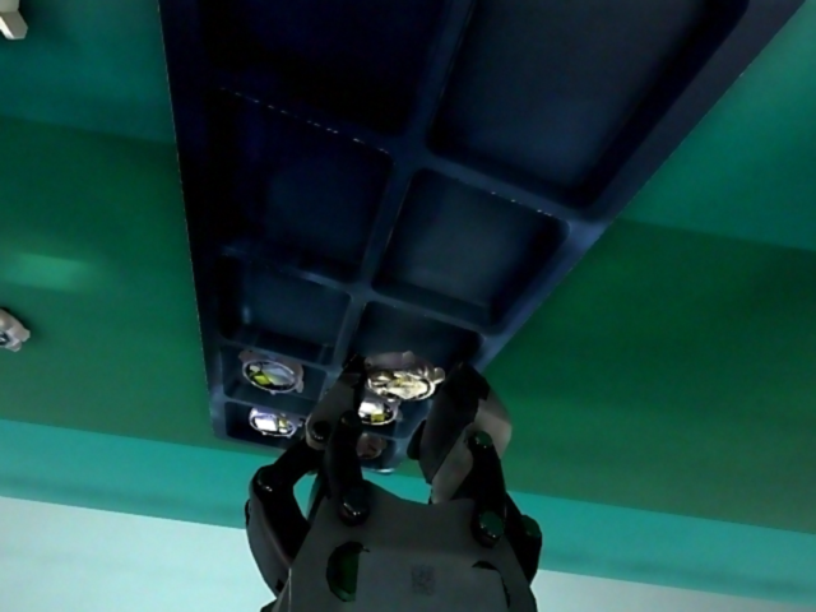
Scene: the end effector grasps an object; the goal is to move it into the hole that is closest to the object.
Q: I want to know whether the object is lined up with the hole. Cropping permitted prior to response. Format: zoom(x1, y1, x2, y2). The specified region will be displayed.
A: zoom(280, 190, 550, 460)
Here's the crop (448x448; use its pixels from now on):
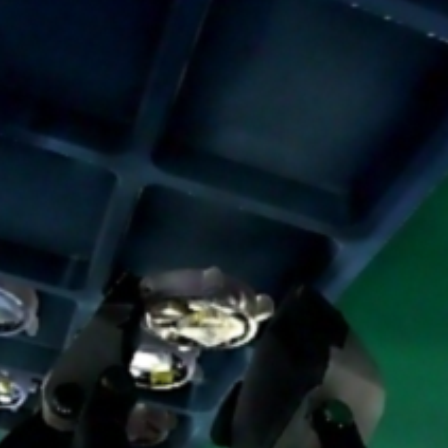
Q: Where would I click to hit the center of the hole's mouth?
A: (212, 272)
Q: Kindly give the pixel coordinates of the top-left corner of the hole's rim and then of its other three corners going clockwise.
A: (142, 179), (345, 242), (265, 342), (99, 298)
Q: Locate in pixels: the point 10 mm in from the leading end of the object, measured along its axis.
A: (197, 325)
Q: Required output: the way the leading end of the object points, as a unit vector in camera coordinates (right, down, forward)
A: [0.09, -0.77, 0.63]
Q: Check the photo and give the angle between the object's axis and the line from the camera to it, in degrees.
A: 61°
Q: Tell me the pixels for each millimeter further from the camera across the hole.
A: 1.9
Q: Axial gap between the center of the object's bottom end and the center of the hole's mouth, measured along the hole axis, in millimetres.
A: 10 mm
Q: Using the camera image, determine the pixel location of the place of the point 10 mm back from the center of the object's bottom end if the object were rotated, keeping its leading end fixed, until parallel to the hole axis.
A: (197, 323)
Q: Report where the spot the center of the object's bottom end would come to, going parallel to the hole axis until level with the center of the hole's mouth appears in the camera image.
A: (204, 272)
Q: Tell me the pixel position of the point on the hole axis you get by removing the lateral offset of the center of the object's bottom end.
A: (209, 296)
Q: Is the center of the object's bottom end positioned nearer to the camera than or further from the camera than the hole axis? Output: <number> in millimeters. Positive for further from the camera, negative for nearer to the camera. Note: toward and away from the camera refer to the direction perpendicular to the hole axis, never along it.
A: 0
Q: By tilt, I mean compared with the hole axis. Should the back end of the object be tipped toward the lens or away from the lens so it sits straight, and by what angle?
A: Toward the lens, 7°
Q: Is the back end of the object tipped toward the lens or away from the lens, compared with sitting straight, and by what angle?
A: Away from the lens, 7°
